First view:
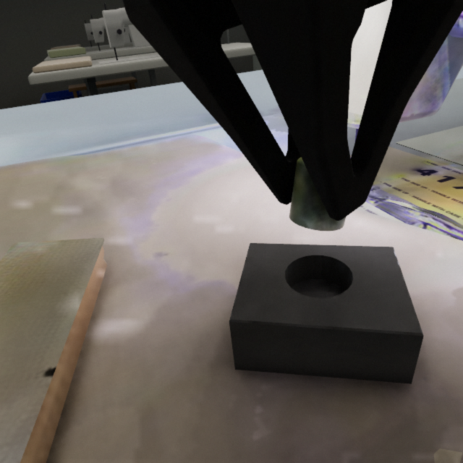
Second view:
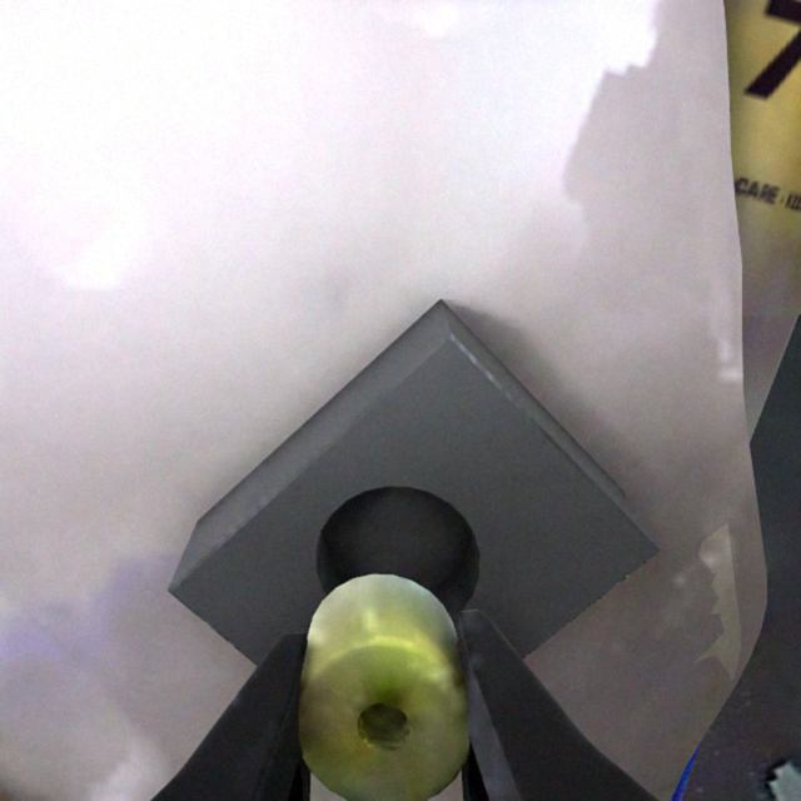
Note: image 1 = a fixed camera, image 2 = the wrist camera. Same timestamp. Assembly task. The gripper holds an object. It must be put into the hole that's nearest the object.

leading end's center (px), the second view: [383, 647]
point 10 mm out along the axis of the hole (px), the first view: [319, 253]
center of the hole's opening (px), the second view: [398, 563]
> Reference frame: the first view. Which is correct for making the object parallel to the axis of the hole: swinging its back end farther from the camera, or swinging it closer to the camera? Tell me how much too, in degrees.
9° closer
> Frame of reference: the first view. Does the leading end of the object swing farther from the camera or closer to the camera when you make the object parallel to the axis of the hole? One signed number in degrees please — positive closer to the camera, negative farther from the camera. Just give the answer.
-9
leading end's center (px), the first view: [316, 219]
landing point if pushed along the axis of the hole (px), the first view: [314, 271]
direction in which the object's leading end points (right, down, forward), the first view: [-0.08, 0.91, 0.40]
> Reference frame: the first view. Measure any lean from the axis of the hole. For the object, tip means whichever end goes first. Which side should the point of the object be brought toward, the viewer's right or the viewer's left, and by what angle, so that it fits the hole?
The viewer's right, 8°
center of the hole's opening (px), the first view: [318, 274]
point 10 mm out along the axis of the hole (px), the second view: [399, 597]
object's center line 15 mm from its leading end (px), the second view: [383, 698]
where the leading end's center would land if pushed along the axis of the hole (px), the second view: [383, 560]
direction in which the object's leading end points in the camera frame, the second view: [-0.02, -0.12, 0.99]
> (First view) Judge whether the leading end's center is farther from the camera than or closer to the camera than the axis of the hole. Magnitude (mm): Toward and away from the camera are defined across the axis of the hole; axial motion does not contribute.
2 mm farther
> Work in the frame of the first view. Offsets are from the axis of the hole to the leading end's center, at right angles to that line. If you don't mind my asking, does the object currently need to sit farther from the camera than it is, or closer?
closer
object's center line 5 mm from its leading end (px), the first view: [318, 206]
